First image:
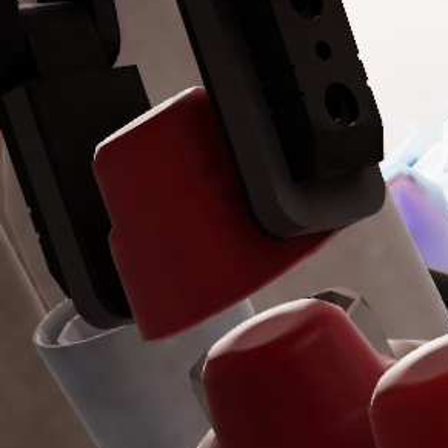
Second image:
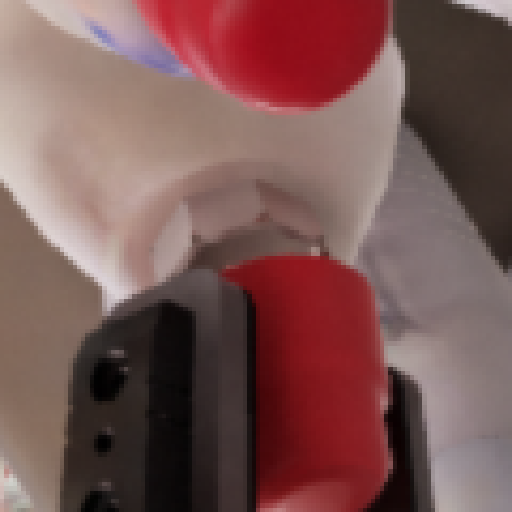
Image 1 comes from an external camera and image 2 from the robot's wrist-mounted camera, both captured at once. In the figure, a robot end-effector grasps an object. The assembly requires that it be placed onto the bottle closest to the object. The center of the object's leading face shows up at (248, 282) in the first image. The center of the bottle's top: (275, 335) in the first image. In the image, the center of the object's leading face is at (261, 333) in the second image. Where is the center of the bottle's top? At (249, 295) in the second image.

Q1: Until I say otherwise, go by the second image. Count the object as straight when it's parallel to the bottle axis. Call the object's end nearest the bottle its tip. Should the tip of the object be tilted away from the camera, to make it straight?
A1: Yes

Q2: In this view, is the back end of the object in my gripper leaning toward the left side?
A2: No

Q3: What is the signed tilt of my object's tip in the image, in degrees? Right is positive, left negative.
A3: -2.5°

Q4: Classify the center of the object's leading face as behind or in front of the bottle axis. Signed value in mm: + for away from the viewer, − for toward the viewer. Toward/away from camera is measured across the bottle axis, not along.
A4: -0.2
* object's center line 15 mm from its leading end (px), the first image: (194, 194)
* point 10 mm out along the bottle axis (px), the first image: (245, 276)
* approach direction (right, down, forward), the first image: [0.42, 0.85, 0.31]
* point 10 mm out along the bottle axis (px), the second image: (261, 338)
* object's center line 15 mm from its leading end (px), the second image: (289, 416)
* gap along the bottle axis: 9.1 mm
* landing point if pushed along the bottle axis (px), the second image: (250, 294)
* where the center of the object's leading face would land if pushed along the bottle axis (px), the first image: (274, 335)

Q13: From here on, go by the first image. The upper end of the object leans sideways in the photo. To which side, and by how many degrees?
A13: Left, 4.9°

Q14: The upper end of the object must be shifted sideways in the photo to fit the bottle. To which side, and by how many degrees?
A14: Right, 4.9°
